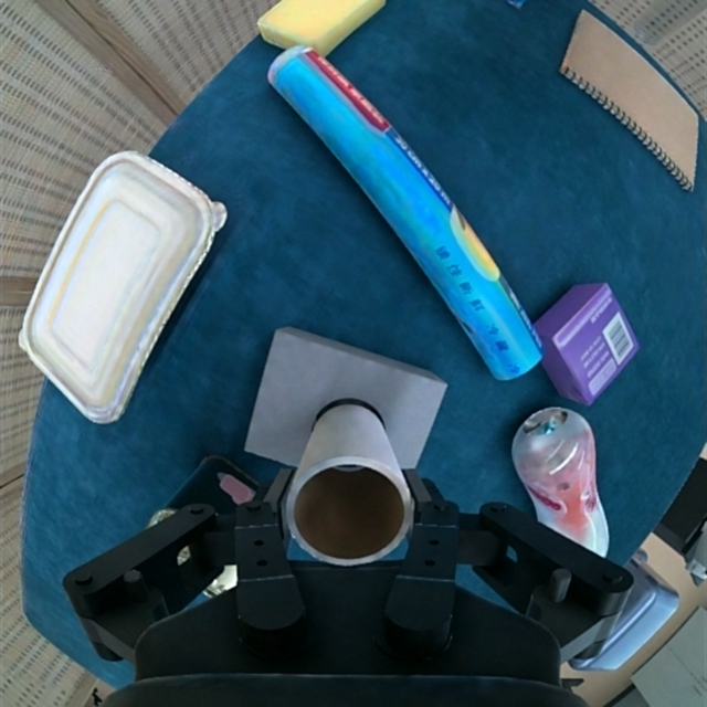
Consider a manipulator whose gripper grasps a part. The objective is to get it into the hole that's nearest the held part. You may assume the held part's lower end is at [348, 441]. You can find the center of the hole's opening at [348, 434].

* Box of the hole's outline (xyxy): [311, 398, 385, 467]
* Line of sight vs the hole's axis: 20°
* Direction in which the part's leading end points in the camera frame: [-0.01, -0.03, 1.00]
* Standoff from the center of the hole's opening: 4.7 mm
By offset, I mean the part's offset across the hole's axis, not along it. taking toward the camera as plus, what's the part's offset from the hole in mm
-3.1 mm
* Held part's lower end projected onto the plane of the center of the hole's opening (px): [348, 438]
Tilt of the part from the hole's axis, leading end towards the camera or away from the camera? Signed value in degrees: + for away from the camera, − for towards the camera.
5
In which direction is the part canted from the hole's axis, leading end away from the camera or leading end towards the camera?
Away
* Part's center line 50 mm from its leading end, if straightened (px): [348, 478]
